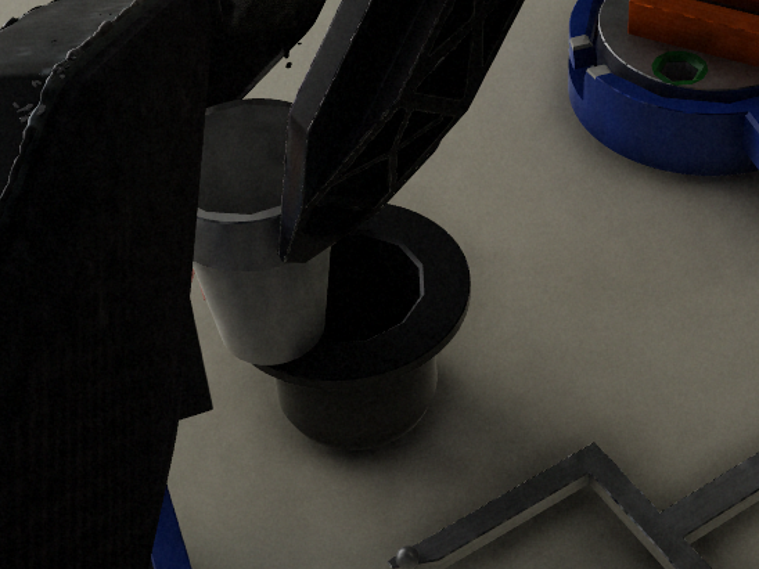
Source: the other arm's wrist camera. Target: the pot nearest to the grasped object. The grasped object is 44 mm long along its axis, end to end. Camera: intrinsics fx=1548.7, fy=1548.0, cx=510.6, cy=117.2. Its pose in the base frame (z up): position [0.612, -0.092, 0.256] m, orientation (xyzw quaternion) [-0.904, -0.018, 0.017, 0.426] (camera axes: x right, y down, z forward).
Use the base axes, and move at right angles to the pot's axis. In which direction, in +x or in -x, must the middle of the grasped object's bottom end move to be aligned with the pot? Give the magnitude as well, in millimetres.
12.3 mm +x
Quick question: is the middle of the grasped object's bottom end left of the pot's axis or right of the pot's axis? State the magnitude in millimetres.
15.1 mm left
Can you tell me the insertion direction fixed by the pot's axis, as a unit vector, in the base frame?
[0.00, 0.00, -1.00]
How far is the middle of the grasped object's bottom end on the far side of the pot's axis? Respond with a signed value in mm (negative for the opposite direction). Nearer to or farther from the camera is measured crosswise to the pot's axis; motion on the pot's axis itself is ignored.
-9.5
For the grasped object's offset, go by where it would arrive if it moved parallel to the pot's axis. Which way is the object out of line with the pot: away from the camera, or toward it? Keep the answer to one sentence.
It is out of line toward the camera.
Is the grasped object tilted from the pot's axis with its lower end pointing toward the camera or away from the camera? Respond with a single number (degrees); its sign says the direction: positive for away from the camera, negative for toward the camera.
1
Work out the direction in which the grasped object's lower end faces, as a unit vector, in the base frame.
[-0.01, 0.02, -1.00]
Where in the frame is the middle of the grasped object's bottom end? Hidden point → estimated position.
(273, 326)
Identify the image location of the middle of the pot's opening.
(345, 284)
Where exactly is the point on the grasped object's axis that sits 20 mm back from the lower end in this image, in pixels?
(262, 253)
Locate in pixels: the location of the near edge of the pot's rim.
(355, 340)
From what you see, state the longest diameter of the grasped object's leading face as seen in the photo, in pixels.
107
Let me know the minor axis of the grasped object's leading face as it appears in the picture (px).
77
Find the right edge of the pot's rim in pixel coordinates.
(421, 272)
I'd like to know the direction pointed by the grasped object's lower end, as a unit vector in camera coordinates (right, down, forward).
[0.00, 0.76, 0.65]
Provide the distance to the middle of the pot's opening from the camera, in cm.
31.4 cm
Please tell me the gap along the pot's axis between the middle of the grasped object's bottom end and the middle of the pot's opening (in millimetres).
1.2
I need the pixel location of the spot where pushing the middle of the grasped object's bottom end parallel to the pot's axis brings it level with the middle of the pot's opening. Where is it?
(273, 330)
